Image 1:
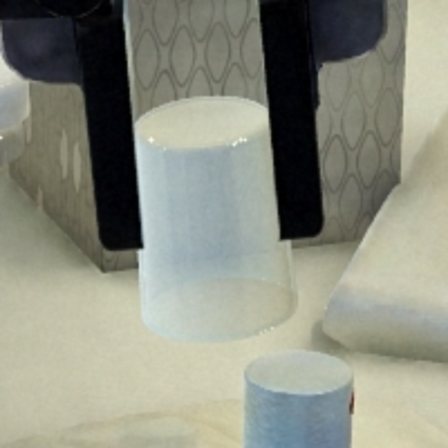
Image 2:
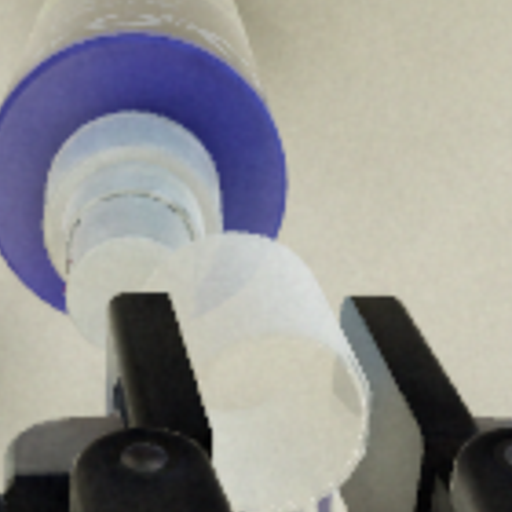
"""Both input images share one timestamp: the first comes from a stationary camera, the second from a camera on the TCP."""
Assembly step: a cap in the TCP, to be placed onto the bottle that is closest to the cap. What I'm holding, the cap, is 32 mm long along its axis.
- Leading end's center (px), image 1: (220,308)
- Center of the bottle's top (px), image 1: (299,370)
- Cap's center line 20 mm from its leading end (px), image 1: (208,190)
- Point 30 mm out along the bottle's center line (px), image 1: (306,191)
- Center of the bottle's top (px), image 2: (130,297)
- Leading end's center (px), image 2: (229,326)
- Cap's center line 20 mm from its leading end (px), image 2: (257,385)
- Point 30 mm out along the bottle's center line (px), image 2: (124,391)
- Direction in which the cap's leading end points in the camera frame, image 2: [0.03, -0.34, 0.94]
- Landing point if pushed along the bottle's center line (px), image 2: (226,296)
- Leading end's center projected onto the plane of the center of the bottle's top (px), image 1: (218,370)

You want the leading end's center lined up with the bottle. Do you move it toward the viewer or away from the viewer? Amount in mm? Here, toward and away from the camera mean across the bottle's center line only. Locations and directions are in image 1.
1 mm away

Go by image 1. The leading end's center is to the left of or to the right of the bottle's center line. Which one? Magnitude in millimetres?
13 mm left

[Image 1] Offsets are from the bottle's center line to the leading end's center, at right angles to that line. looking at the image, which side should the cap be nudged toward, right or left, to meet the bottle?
right

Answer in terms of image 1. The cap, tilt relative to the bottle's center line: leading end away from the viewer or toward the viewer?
Away

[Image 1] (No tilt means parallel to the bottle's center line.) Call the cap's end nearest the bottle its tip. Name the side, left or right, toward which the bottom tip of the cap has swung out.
right

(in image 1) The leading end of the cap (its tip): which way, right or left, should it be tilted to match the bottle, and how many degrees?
Left, 6.6°

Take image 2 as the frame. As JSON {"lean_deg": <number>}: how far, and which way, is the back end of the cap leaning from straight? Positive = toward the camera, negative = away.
{"lean_deg": 1.9}

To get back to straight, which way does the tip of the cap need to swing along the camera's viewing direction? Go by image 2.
Toward the camera
